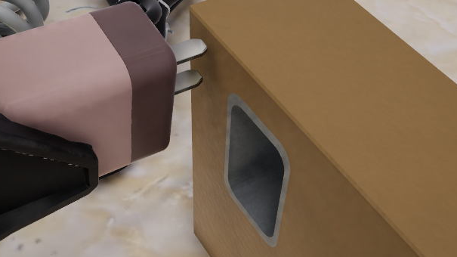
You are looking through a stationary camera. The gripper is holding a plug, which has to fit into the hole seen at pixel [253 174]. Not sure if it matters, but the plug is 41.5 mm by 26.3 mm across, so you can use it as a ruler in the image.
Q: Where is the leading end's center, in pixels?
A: [202, 60]

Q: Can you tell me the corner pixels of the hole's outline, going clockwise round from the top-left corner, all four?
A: [232, 97], [286, 159], [271, 243], [227, 185]

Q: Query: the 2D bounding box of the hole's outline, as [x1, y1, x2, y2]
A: [227, 97, 286, 243]

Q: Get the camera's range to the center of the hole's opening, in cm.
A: 17.9 cm

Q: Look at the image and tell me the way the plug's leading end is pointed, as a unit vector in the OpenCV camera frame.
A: [0.83, -0.37, 0.41]

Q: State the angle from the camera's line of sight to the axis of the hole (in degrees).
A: 67°

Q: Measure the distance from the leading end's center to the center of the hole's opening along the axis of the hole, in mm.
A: 2 mm

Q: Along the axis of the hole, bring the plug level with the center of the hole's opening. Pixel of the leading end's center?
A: [208, 58]

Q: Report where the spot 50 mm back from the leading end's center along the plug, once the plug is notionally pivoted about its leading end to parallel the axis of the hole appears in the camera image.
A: [38, 123]

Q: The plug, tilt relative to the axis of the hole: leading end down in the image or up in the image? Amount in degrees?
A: Down, 1°

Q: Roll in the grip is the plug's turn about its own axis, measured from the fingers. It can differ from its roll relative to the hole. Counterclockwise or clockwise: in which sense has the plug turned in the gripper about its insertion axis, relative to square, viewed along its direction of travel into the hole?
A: Clockwise

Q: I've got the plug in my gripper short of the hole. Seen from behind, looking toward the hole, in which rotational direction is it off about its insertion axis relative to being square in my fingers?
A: Clockwise

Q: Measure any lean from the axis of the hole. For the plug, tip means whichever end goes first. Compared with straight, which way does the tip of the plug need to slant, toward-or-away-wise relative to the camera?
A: Toward the camera

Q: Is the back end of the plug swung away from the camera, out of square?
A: No

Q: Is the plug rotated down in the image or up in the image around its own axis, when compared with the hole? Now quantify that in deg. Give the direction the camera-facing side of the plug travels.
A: Down, 7°

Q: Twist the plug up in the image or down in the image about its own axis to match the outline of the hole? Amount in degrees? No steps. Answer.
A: Up, 7°
